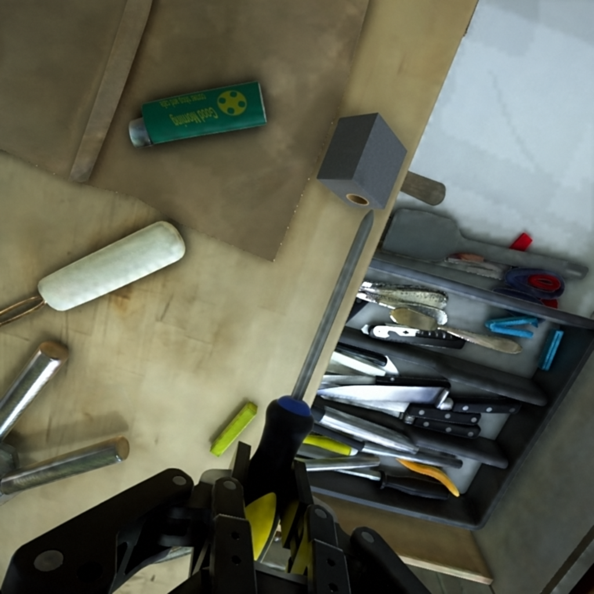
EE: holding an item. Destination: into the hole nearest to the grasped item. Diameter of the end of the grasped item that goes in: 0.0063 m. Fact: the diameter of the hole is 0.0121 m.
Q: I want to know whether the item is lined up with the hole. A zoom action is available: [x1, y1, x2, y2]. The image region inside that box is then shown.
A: [350, 160, 460, 270]
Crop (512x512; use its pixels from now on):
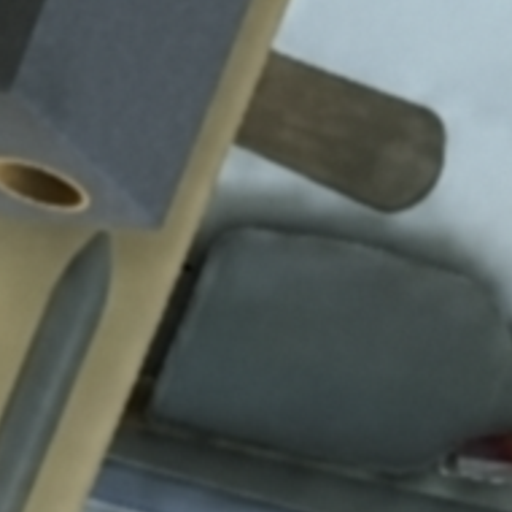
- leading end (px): (105, 232)
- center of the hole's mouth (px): (36, 185)
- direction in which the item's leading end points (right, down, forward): [0.37, -0.93, 0.01]
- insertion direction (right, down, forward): [0.37, -0.93, 0.01]
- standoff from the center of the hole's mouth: 10.0 mm
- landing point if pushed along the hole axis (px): (139, 145)
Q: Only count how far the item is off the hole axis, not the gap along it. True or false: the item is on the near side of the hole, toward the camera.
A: True
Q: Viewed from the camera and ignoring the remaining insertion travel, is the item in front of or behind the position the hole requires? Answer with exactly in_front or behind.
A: in_front
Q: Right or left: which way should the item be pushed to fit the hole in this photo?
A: It should be pushed to the left.
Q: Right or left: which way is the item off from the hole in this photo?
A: It's off to the right.
